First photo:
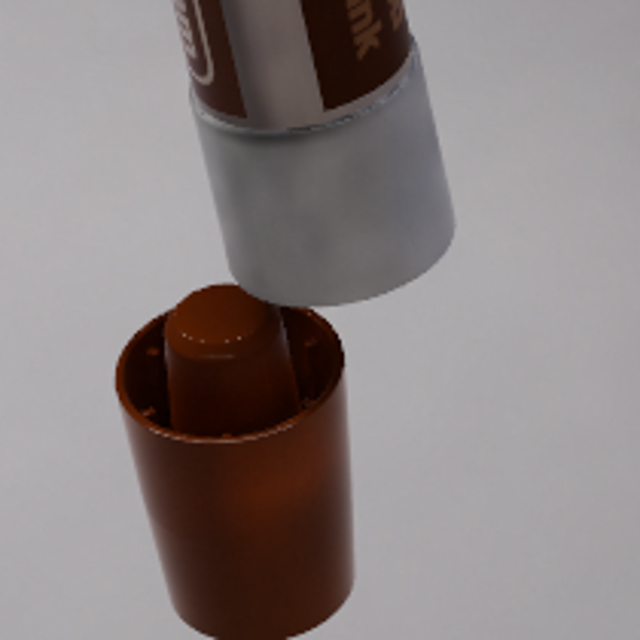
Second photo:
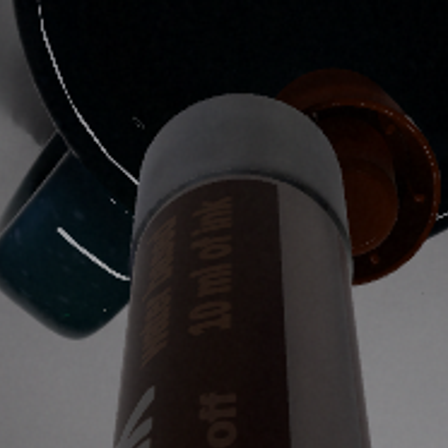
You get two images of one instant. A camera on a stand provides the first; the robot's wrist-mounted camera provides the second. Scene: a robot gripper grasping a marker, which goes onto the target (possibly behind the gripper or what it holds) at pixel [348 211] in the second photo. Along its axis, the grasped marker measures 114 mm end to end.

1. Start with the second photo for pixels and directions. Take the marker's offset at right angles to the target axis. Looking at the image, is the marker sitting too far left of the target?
Yes

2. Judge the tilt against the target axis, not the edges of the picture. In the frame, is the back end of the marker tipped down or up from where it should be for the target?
down

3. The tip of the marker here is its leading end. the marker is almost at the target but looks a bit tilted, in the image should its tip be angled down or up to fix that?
its tip should be angled down.

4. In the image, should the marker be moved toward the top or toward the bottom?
Bottom
